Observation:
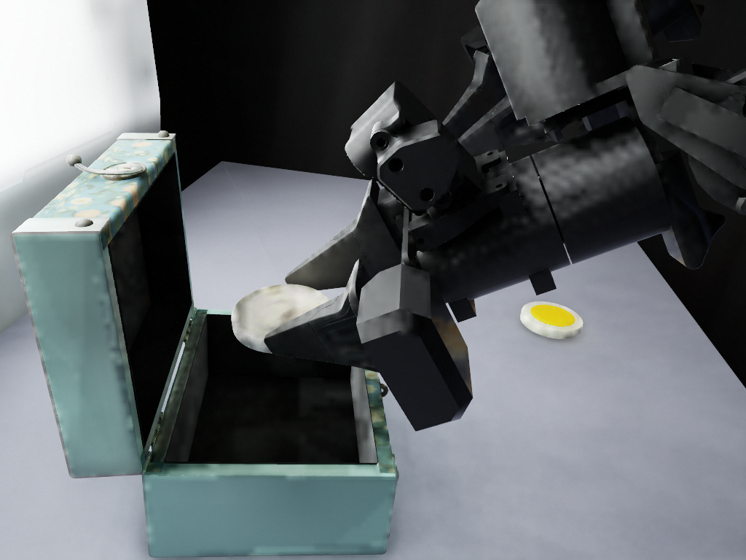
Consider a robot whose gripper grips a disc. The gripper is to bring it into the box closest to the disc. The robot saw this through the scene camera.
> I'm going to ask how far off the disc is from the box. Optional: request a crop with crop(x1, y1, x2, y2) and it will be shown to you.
crop(110, 200, 470, 560)
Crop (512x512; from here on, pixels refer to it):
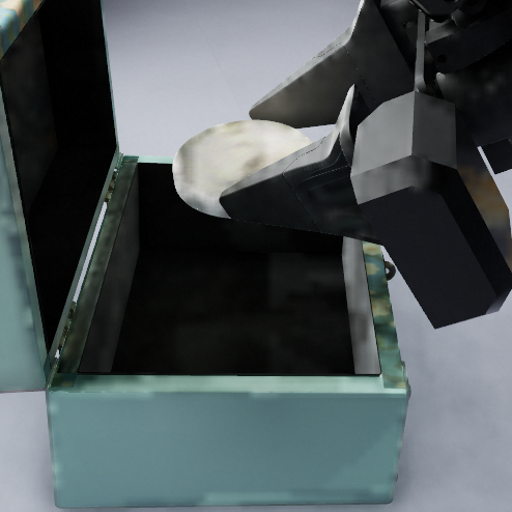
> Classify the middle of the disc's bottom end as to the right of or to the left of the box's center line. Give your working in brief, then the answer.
Bottom at (246, 175), box at (240, 252)
Gap along the axis ≈ 36.1 mm
Pushed straight in, it lands at (243, 250)
Its miss has a component of 2.9 px to the right
Scale that way ≈ 2.42 px/mm
Offset = 2.9 / 2.42 = 1.2 mm
Answer: right
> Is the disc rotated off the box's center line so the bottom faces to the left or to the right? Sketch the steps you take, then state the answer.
Bottom at (246, 175)
10 mm back along its center line: (244, 155)
If it were straight, that would be at (247, 153)
The difference has a component of 2.8 px to the left
At about 2.56 px/mm, that's 2.8 / 2.56 = 1.1 mm
Its tail end leans asin(1.1 / 10) = 6° that way, so its bottom points to the right
Answer: right
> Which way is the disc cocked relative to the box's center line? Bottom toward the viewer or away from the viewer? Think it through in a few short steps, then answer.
If it were straight, the disc would be seen about 60° from end-on
It's seen about 54° from end-on
Its tail end leans 60 - 54 = 6° toward the viewer, so its bottom points away from the viewer
Answer: away
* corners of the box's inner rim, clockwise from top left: (137, 162), (350, 170), (381, 374), (77, 373)
